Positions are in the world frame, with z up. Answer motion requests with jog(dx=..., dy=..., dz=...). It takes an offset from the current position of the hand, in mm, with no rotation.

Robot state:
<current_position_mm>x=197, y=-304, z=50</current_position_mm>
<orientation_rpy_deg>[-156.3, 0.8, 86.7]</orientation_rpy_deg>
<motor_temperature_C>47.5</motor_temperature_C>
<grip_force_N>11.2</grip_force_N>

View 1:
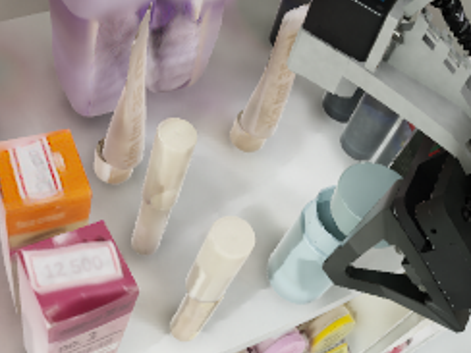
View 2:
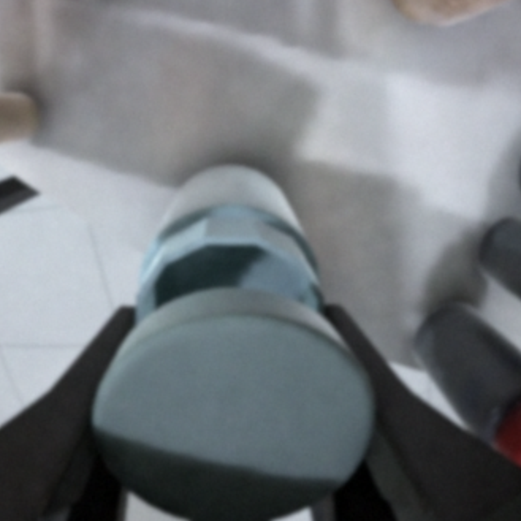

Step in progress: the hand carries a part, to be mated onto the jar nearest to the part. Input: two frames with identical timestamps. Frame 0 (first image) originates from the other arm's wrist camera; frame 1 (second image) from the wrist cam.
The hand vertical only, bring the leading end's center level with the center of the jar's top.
jog(dx=0, dy=0, dz=-10)
